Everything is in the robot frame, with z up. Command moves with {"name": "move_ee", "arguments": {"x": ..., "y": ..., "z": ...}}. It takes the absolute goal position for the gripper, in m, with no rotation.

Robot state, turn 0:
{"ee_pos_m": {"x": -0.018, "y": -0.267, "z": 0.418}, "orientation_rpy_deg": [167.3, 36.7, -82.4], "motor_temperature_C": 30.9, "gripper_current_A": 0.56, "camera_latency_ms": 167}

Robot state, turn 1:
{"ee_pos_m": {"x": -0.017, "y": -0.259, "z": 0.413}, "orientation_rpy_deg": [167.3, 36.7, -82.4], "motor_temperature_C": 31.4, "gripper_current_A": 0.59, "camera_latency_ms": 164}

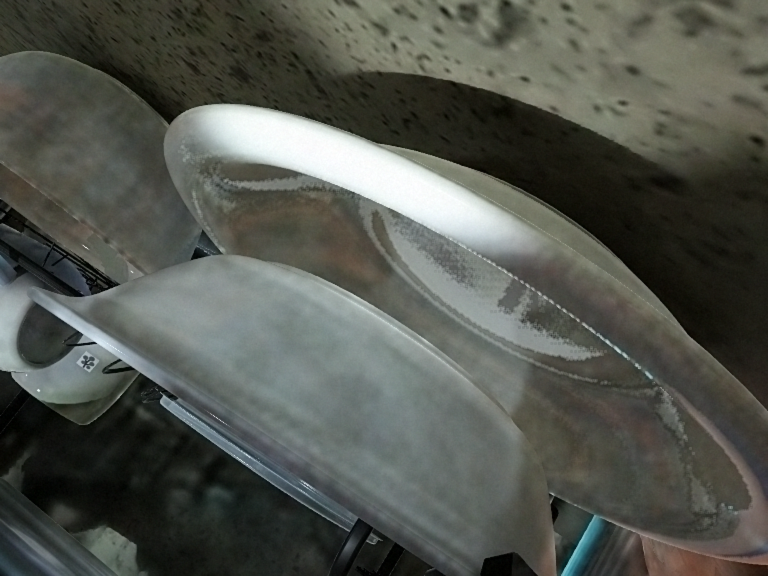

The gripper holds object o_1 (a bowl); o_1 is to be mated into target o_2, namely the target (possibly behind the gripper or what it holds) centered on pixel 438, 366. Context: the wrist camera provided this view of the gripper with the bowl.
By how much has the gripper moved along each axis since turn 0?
{"x": 0.001, "y": 0.008, "z": -0.005}
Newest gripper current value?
0.59 A
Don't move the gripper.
{"name": "move_ee", "arguments": {"x": -0.017, "y": -0.259, "z": 0.413}}
